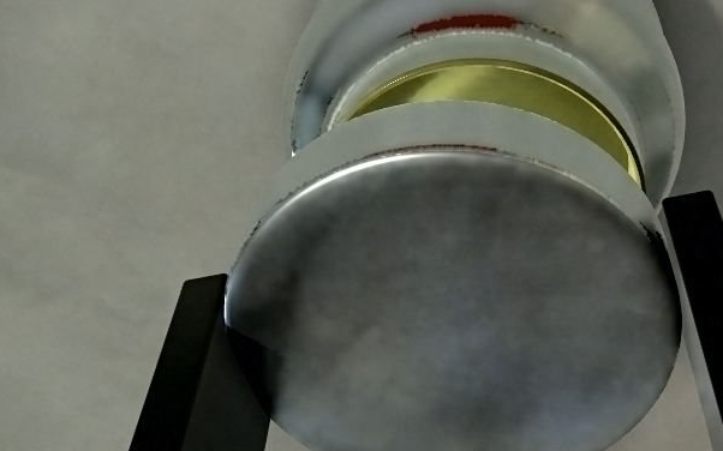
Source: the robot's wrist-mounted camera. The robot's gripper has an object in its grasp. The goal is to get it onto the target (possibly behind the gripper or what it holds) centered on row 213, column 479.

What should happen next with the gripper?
Shift the object 3.2 mm right. Then push it straight on.
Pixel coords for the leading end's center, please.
(455, 285)
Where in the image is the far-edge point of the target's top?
(472, 339)
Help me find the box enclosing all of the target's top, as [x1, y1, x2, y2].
[313, 60, 648, 339]
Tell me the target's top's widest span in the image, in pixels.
334
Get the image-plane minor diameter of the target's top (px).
278
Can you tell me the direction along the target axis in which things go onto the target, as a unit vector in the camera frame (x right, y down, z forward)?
[0.02, -0.50, 0.87]
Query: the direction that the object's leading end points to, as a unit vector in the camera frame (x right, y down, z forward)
[0.01, -0.51, 0.86]
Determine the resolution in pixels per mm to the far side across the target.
4.8
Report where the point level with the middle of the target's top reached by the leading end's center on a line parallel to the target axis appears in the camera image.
(461, 209)
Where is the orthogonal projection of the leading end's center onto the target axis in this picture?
(476, 289)
